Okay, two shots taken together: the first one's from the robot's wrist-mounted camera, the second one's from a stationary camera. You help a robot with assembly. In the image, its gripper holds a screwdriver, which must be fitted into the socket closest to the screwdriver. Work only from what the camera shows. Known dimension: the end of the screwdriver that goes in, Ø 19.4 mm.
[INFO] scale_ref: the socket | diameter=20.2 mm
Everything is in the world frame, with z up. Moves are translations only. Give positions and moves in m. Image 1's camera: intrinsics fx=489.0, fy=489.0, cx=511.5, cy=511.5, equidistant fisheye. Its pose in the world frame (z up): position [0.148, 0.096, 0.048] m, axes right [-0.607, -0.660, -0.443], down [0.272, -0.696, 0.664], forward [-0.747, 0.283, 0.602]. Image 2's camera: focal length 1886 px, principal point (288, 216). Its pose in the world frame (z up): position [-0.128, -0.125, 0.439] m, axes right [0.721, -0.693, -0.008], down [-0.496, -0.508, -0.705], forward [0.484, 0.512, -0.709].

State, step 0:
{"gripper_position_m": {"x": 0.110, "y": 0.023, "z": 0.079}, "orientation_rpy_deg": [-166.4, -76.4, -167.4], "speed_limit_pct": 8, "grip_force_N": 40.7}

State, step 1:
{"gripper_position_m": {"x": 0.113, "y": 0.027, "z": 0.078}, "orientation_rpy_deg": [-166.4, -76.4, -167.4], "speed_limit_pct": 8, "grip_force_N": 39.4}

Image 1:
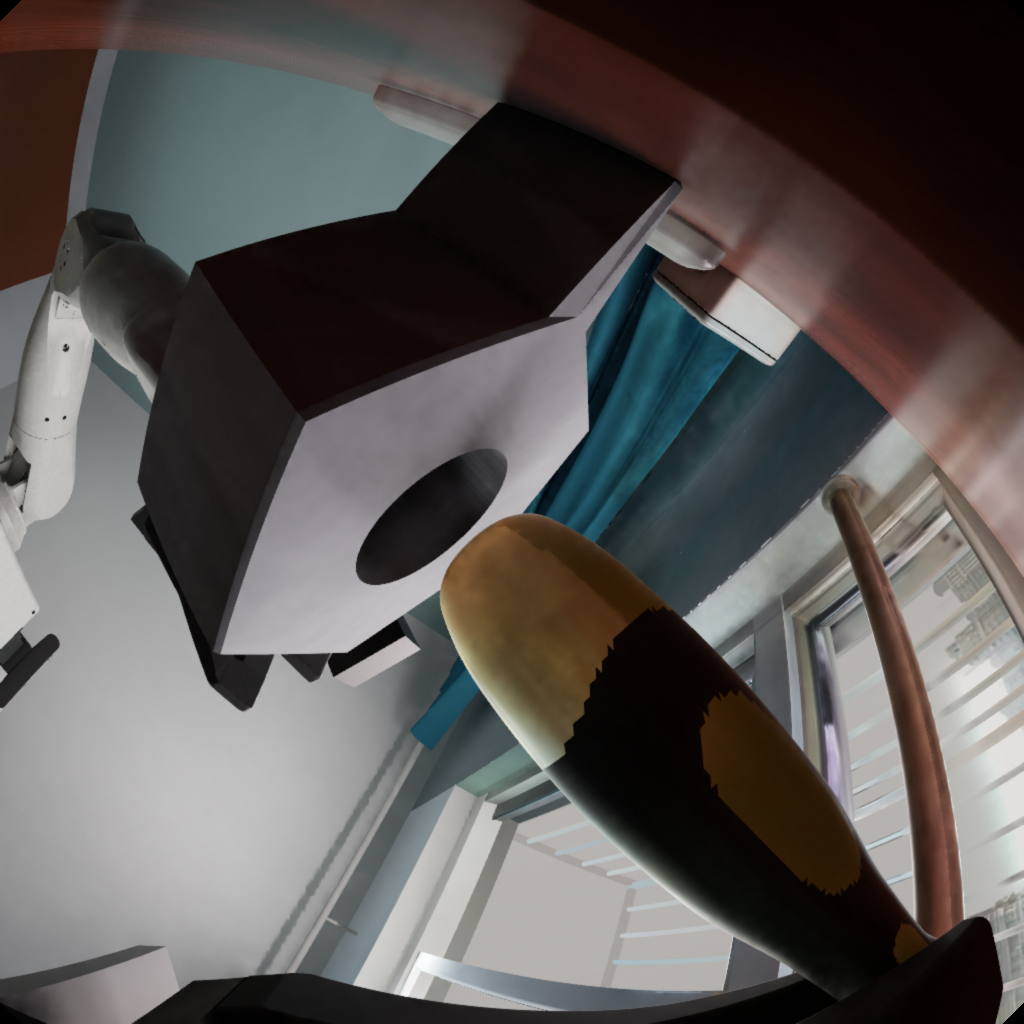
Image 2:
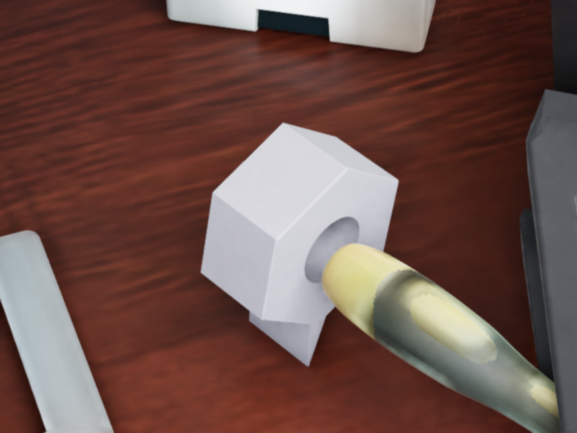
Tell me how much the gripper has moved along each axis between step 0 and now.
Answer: {"x": 0.003, "y": 0.004, "z": -0.001}
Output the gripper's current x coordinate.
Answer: 0.113 m
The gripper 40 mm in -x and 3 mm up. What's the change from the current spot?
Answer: {"x": -0.040, "y": 0.000, "z": 0.003}
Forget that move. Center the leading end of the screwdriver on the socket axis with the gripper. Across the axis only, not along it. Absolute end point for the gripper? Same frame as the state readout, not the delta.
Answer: {"x": 0.117, "y": 0.027, "z": 0.077}
